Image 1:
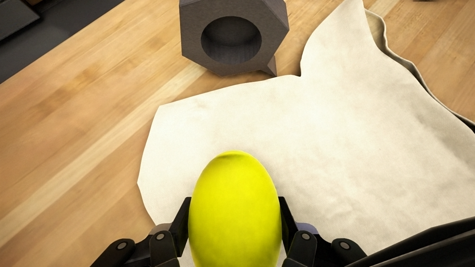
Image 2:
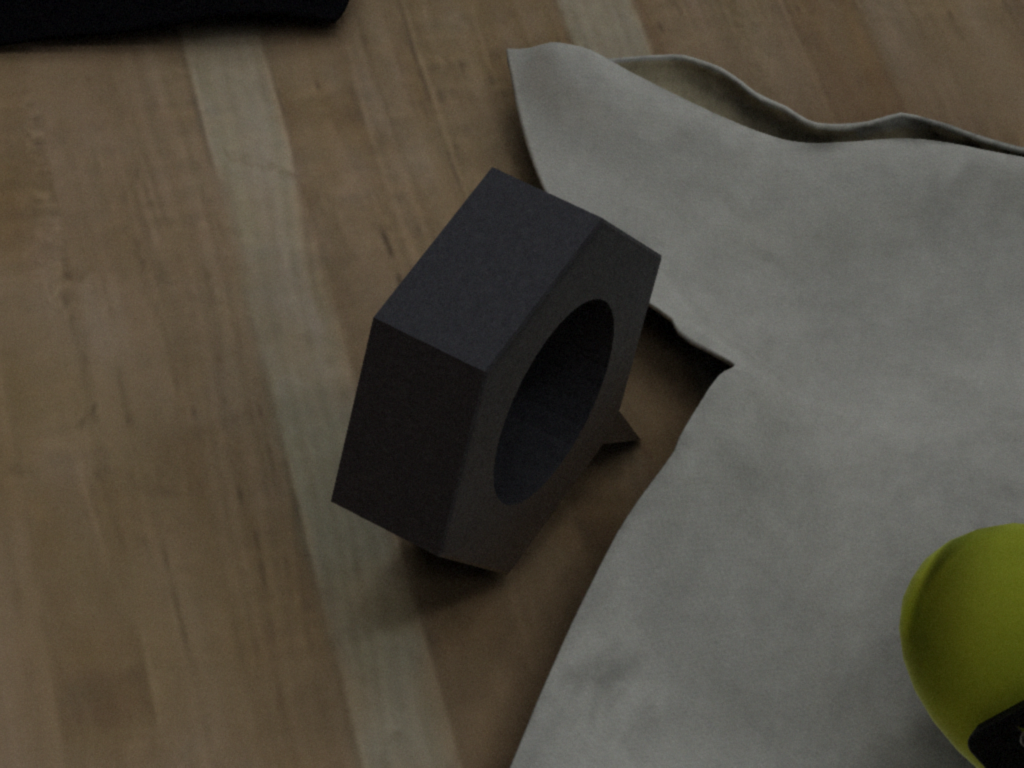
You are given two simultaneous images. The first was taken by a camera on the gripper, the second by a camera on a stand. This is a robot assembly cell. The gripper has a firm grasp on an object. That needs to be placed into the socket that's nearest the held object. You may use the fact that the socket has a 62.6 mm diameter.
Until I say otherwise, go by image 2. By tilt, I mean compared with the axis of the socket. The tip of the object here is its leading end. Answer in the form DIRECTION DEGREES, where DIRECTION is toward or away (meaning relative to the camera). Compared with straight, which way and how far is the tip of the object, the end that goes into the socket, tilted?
toward 4

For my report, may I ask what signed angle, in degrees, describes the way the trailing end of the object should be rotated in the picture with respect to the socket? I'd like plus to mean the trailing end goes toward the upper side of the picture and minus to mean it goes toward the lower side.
+4°

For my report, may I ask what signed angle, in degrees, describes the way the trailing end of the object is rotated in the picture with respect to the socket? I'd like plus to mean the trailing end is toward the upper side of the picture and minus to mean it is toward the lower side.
-4°

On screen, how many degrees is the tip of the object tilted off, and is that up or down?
4°, up
